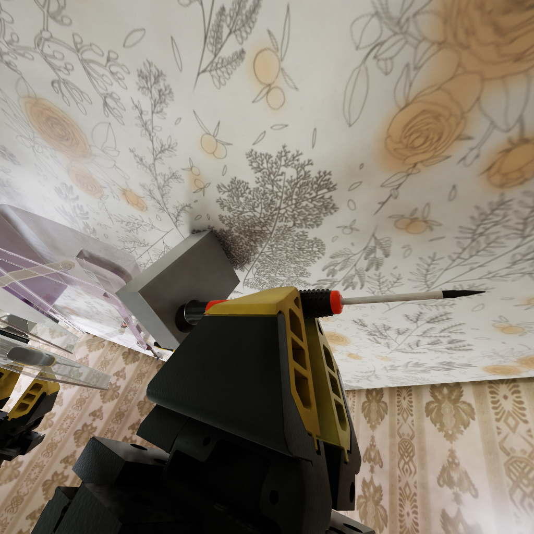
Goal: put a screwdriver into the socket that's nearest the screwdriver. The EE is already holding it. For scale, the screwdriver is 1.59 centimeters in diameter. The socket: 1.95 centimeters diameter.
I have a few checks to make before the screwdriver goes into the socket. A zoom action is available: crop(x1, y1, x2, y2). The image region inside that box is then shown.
crop(130, 270, 230, 370)
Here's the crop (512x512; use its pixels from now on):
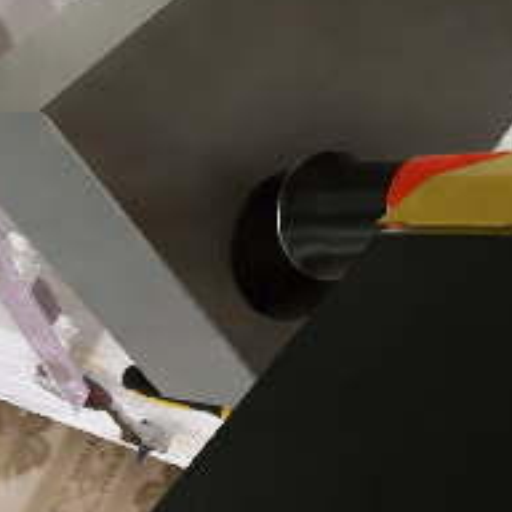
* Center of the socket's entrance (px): [295, 244]
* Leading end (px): [321, 215]
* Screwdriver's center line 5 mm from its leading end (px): [350, 212]
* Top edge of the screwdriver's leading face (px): [324, 151]
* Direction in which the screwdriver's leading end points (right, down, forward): [-0.85, 0.14, 0.50]
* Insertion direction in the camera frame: [-0.83, 0.08, 0.56]

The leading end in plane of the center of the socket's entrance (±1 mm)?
No
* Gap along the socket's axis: 8.4 mm
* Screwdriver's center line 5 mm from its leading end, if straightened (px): [348, 215]
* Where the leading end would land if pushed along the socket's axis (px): [278, 213]

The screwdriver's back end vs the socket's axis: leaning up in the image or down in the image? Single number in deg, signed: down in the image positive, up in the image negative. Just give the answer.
-4

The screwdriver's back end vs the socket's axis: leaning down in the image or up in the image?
Up

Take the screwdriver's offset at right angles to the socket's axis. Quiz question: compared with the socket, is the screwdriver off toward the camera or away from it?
Toward it
